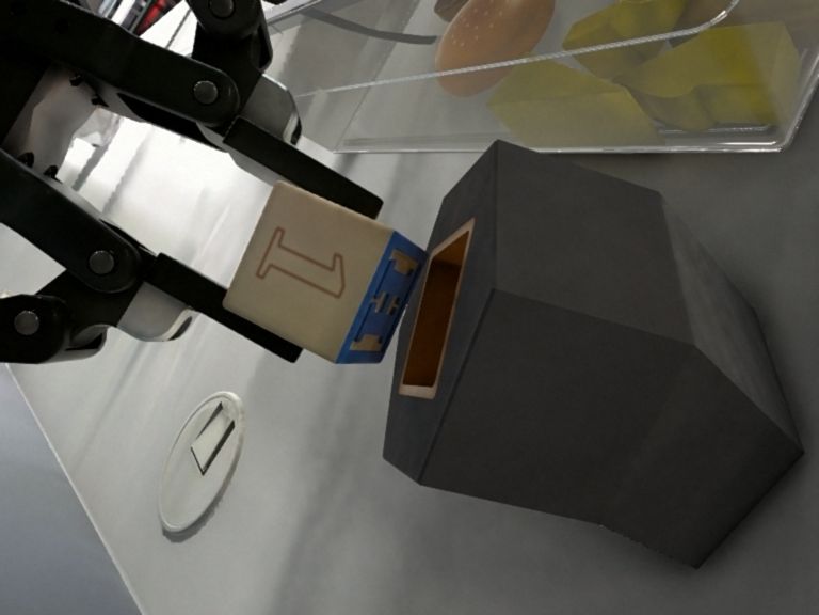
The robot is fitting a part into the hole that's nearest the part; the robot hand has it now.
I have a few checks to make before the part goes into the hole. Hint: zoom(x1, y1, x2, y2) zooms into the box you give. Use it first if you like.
zoom(170, 80, 510, 420)
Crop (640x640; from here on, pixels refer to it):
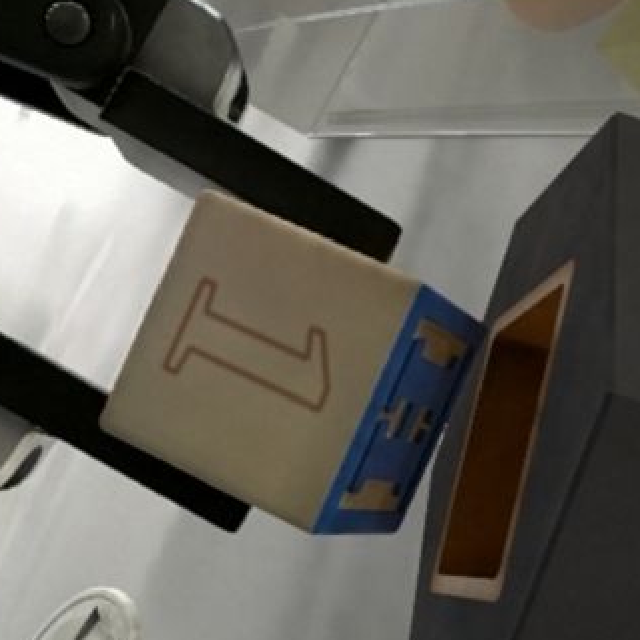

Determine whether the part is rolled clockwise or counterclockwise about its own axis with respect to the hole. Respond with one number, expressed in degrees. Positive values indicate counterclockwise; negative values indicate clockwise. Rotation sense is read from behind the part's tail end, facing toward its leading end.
-10

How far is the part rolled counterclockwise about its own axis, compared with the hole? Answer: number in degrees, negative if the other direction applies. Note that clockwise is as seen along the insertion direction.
-10

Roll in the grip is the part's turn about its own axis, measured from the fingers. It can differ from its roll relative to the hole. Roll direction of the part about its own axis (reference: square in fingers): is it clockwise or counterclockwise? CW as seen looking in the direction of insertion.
clockwise

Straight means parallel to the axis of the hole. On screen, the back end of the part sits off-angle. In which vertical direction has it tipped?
Up

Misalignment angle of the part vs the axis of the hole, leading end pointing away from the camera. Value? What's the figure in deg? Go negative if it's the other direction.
-26

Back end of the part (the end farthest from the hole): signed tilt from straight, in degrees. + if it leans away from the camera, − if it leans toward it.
26°

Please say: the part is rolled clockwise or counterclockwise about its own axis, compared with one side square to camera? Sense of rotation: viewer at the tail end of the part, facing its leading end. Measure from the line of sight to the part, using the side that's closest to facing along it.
clockwise

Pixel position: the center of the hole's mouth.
[495, 441]

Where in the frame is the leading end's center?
[411, 422]

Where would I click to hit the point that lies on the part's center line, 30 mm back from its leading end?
[207, 328]

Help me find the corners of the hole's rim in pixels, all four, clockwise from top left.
[493, 335], [566, 277], [497, 578], [436, 576]

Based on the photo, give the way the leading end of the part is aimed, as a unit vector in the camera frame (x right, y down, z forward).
[0.87, 0.40, -0.28]

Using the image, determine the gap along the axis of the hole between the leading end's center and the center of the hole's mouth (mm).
10.5 mm

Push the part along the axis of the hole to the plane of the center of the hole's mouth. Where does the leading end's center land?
[494, 445]
